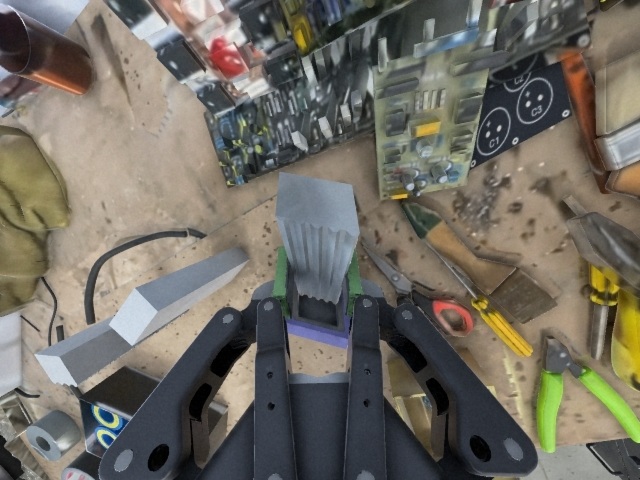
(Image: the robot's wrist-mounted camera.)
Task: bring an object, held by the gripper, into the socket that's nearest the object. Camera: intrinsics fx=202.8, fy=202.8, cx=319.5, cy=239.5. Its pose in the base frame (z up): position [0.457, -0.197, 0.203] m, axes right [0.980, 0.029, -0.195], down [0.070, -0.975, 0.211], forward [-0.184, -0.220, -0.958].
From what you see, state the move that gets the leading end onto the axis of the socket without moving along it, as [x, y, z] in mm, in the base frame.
[3.0, -8.5, 13.2]

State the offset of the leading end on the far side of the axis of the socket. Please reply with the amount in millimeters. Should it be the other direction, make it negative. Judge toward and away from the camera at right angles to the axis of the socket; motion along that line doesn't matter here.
15.9

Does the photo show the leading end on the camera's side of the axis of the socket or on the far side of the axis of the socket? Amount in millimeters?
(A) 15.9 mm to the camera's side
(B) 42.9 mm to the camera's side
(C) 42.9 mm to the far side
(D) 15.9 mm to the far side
D

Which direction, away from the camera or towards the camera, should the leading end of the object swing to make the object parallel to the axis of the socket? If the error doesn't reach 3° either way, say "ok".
Towards

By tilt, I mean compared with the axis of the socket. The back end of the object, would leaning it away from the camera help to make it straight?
Yes

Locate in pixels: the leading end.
x=317, y=283

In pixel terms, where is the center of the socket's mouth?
x=317, y=304

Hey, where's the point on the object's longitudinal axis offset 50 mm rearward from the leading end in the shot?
x=316, y=260

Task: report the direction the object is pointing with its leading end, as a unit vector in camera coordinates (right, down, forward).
[0.00, 0.51, 0.86]

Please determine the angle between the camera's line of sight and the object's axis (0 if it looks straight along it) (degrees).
19°

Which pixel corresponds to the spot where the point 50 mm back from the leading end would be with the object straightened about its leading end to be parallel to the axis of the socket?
x=317, y=245

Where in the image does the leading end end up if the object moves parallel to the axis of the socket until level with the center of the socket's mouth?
x=317, y=288
